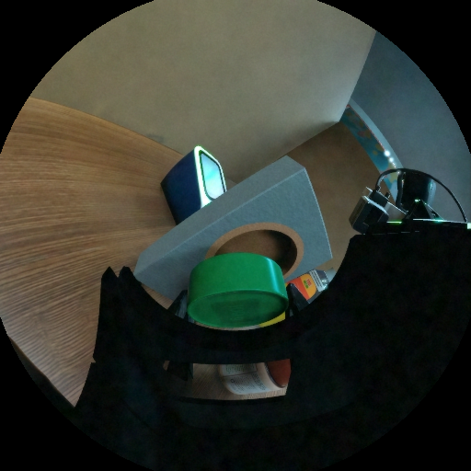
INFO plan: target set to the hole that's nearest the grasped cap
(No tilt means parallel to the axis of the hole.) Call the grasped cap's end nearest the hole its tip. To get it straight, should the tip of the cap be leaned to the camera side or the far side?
Lean it 3° to the far side.
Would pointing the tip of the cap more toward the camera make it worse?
Yes
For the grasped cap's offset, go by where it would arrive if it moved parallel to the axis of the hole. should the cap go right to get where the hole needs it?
yes
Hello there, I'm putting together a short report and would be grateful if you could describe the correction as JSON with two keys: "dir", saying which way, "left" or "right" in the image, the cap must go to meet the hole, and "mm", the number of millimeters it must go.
{"dir": "right", "mm": 17.6}
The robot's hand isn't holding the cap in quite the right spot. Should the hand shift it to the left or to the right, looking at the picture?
It should shift it to the right.
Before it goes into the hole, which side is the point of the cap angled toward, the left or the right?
It's angled toward the right.
